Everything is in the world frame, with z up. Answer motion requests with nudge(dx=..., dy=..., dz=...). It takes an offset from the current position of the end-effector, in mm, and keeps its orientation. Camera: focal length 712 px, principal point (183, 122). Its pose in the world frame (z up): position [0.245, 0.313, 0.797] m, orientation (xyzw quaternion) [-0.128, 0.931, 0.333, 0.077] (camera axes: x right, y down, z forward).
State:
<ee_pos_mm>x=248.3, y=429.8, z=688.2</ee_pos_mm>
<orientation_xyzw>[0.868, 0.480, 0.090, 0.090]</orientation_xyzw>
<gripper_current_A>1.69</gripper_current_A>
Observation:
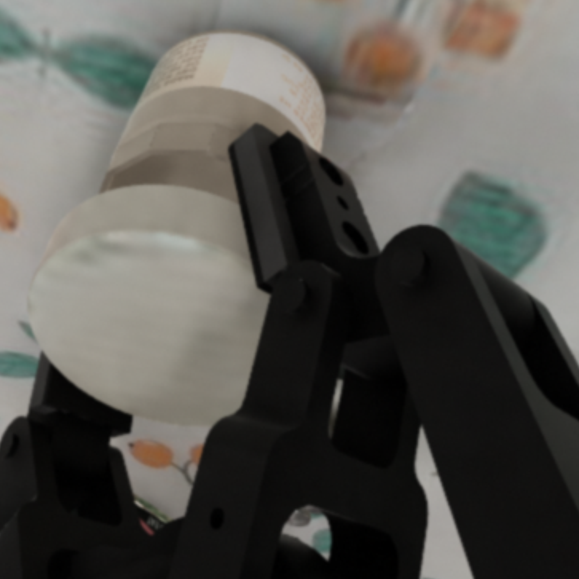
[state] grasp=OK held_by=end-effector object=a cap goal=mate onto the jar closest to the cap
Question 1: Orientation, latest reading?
[0.868, 0.480, 0.090, 0.090]
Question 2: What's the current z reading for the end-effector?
688.2
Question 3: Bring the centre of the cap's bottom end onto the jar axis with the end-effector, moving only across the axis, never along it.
nudge(dx=-0.5, dy=1.9, dz=0.0)
